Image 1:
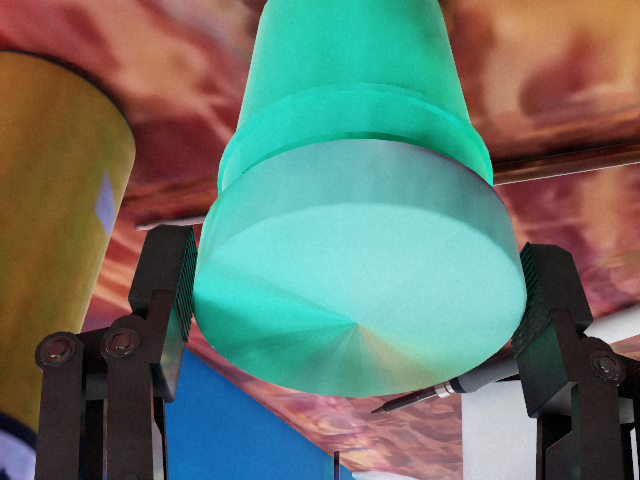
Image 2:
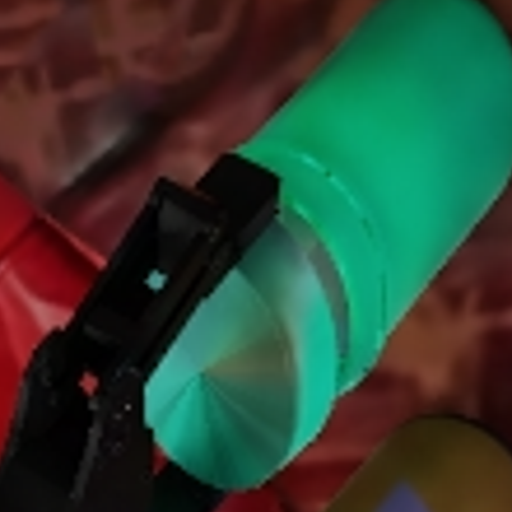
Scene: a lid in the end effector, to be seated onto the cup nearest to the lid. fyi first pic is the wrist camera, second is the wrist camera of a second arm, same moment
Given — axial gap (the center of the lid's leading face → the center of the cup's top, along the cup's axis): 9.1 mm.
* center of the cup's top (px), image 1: (354, 231)
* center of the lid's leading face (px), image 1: (355, 262)
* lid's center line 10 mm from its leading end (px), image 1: (356, 300)
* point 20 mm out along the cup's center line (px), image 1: (355, 308)
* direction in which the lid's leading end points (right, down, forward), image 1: [0.02, -0.74, 0.67]
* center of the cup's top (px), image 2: (264, 307)
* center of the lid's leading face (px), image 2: (240, 331)
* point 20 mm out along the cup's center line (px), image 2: (216, 362)
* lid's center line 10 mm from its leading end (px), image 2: (214, 357)
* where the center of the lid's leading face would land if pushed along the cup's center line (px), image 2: (262, 305)
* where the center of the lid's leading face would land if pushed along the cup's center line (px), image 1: (354, 229)
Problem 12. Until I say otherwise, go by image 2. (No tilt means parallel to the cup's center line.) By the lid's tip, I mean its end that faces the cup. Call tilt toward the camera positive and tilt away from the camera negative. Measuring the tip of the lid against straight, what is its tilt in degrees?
+2°
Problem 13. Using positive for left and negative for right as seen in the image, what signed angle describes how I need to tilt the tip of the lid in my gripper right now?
4°
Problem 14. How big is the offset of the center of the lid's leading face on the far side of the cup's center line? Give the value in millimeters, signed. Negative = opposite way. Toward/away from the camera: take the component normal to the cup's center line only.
0.3
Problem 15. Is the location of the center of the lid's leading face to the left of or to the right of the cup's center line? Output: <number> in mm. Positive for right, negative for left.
-0.6
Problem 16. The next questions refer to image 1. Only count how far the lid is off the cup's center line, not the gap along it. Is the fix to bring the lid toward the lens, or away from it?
Away from the lens, 0.6 mm.
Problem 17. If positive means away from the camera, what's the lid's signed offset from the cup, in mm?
-0.6 mm
